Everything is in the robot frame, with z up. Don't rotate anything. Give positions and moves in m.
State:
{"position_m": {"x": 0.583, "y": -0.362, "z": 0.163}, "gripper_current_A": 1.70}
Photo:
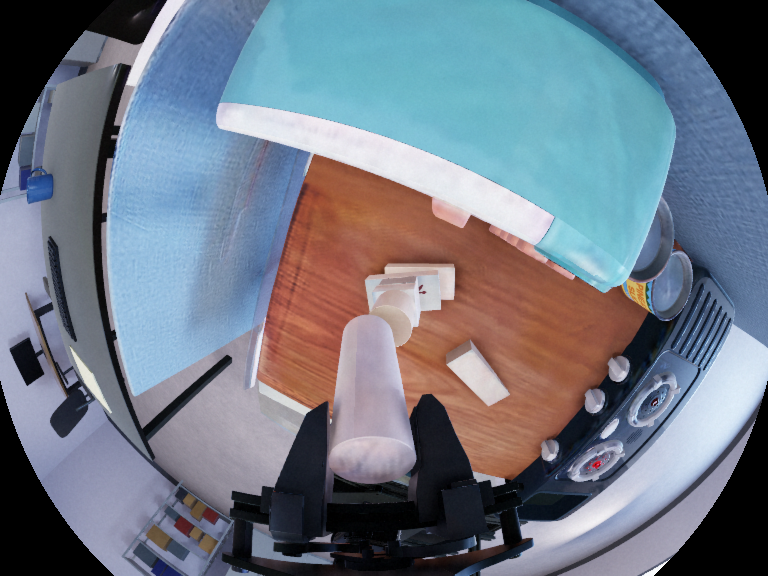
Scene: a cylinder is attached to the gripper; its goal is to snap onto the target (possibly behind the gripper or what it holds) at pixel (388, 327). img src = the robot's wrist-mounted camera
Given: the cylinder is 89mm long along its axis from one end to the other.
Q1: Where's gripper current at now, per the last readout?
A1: 1.70 A
